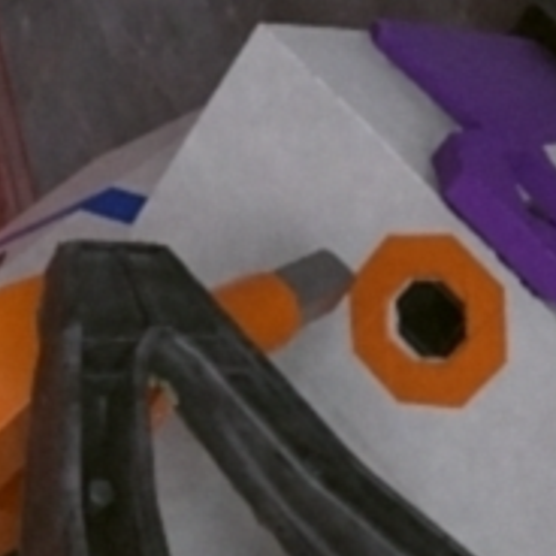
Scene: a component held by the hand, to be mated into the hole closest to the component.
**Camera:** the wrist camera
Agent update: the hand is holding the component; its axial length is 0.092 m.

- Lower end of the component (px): x=337, y=275
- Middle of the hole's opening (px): x=425, y=321
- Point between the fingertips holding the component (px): x=20, y=364
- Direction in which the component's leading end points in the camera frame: [0.60, -0.29, 0.75]
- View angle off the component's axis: 34°
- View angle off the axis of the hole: 29°
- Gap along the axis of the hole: 15.6 mm
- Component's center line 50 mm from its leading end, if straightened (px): x=142, y=337
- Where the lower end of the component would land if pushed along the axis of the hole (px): x=381, y=261
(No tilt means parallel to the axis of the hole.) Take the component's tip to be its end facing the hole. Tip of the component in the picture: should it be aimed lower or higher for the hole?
lower
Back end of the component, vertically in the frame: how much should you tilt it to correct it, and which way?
5°, up
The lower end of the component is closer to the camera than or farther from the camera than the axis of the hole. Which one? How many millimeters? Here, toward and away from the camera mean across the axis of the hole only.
Farther, 4.3 mm
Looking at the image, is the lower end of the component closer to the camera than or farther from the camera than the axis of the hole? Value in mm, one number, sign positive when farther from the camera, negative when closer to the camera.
4.3
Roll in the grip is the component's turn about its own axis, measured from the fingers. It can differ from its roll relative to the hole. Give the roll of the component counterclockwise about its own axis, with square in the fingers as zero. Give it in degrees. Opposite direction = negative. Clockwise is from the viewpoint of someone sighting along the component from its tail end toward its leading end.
11
